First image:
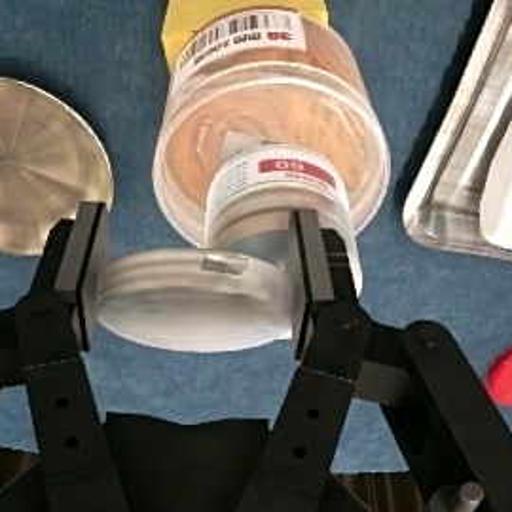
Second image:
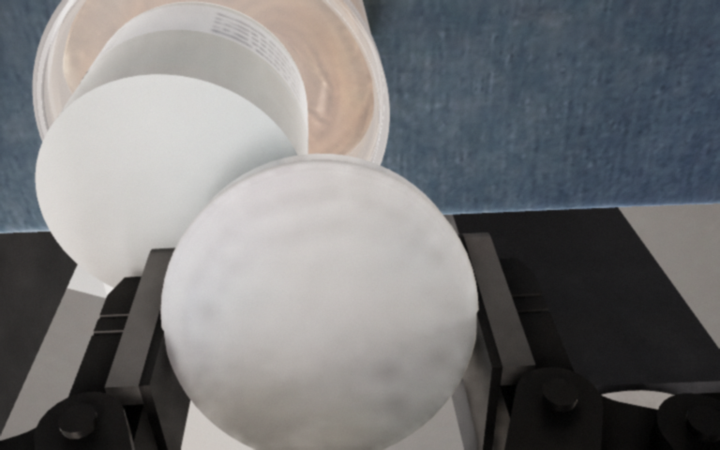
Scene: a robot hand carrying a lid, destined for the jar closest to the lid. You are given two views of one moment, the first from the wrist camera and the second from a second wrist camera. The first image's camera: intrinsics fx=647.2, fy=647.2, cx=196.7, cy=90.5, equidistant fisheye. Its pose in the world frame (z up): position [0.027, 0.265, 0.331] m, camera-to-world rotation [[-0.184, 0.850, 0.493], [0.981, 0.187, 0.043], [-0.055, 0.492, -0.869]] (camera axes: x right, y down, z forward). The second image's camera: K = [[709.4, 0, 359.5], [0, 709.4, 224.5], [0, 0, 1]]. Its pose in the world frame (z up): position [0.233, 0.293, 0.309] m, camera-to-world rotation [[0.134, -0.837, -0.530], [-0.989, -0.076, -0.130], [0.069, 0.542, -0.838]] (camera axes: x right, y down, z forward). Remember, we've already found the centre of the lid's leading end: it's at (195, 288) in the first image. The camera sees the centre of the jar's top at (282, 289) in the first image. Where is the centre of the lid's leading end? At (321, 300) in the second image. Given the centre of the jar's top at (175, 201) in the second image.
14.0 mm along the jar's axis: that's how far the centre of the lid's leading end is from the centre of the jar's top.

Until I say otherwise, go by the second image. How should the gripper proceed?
Swing the lid's rear end 4.9° to the right and 20.3° away from the viewer, pivoting on its leading end. Shift the lid 27.7 mm to the left and 8.3 mm toward the viewer. Then guide it straight on.
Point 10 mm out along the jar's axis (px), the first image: (283, 314)
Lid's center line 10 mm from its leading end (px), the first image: (193, 323)
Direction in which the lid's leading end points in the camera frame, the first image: [0.05, -0.77, 0.64]
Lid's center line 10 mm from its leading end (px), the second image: (321, 319)
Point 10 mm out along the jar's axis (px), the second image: (166, 231)
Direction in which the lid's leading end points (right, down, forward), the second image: [-0.04, -0.21, 0.98]
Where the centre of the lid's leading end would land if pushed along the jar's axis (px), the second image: (320, 254)
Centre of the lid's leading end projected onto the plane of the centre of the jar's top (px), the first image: (198, 252)
